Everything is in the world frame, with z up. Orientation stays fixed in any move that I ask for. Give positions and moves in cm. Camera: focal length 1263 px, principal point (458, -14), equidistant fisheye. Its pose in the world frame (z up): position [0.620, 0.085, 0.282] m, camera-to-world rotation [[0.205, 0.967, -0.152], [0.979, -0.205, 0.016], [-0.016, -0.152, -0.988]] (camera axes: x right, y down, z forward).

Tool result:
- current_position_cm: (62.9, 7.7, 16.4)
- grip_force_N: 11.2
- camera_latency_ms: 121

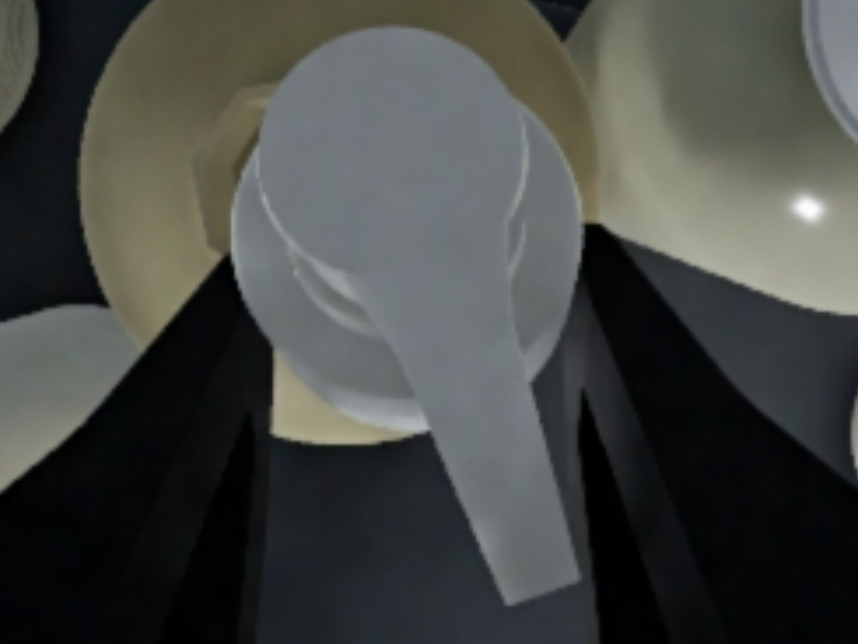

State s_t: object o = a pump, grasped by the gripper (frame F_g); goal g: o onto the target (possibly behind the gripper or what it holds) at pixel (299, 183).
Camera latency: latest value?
121 ms

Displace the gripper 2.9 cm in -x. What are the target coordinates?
(60.0, 7.7, 16.4)
